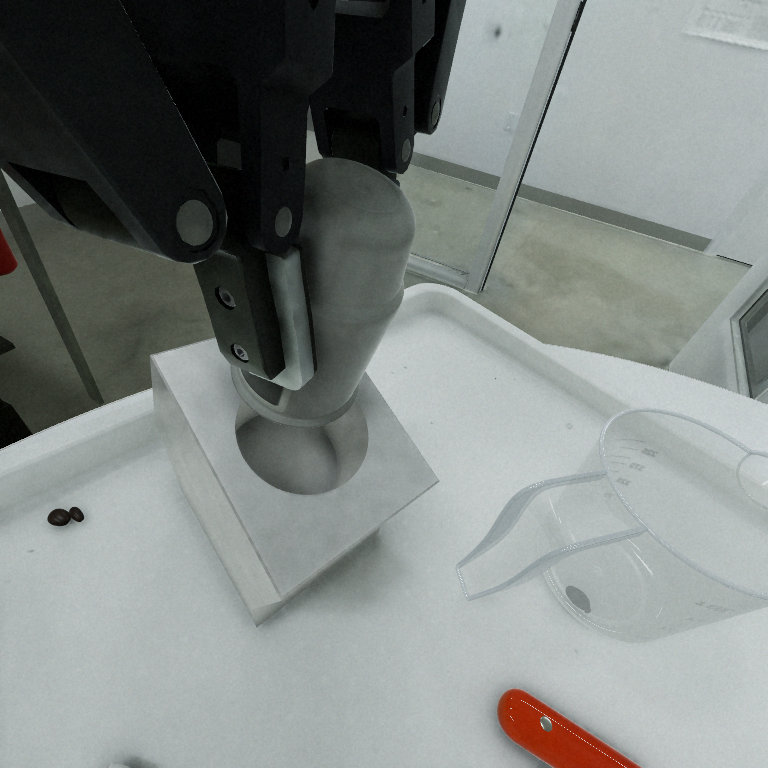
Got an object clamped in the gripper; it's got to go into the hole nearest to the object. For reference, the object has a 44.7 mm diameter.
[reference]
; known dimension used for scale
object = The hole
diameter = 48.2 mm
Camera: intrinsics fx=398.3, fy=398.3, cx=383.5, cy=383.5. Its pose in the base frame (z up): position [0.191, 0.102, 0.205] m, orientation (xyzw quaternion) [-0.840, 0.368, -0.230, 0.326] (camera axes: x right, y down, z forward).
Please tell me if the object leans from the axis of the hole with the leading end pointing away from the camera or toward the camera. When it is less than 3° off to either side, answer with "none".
none
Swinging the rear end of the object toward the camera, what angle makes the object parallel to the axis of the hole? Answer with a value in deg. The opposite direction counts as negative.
2
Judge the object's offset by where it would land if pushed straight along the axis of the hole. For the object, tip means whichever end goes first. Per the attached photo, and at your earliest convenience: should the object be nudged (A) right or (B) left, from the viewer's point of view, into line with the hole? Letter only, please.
A
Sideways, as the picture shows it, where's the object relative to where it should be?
Too far left
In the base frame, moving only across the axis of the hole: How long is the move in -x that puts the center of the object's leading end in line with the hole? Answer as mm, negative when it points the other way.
6.1
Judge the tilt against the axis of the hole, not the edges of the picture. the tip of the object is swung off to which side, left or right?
right
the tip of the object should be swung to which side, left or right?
left
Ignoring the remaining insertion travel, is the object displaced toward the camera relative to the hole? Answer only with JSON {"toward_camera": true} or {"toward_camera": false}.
{"toward_camera": false}
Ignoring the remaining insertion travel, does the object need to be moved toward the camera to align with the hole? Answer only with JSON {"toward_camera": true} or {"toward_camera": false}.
{"toward_camera": true}
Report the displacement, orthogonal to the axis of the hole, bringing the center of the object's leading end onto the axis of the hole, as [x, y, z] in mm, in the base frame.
[-6.1, -14.8, -5.7]
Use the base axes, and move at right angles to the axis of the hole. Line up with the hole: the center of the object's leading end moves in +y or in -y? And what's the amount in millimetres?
14.8 mm -y
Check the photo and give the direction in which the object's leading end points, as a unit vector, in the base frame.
[-0.01, 0.28, -0.96]
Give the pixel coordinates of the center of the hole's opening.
(306, 427)
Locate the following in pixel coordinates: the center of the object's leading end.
(297, 374)
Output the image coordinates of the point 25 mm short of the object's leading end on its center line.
(313, 328)
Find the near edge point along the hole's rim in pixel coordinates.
(275, 487)
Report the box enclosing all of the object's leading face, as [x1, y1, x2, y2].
[231, 326, 356, 429]
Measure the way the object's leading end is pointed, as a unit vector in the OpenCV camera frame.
[-0.36, 0.55, 0.76]
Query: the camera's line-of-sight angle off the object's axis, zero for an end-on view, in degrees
37
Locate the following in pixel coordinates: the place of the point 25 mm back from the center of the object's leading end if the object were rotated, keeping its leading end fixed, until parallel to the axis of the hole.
(317, 333)
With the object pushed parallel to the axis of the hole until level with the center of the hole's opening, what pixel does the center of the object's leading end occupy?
(291, 386)
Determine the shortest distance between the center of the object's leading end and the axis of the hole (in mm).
17.0
